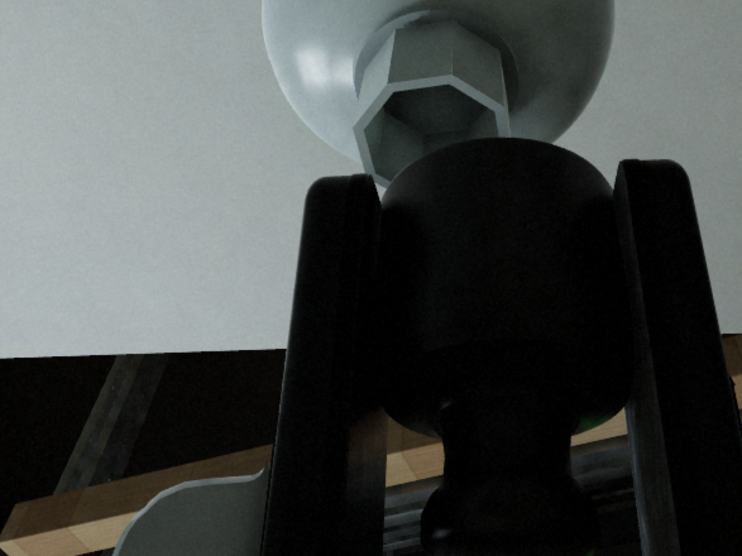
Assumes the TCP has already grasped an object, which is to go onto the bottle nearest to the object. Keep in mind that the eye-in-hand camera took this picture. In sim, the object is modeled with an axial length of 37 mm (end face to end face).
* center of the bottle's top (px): (433, 143)
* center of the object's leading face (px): (497, 209)
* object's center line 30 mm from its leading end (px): (508, 482)
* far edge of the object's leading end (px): (494, 272)
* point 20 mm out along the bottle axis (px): (428, 241)
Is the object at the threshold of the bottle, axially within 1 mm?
no
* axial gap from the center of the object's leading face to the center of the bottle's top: 18.0 mm
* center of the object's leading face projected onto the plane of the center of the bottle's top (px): (492, 123)
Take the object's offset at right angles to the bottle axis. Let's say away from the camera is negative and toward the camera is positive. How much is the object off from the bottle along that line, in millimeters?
+3.2 mm
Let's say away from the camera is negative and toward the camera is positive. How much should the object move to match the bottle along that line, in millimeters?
-3.2 mm
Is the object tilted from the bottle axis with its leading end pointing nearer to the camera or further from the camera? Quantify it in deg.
nearer, 15°
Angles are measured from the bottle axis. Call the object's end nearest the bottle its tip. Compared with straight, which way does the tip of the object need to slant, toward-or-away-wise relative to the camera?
Away from the camera
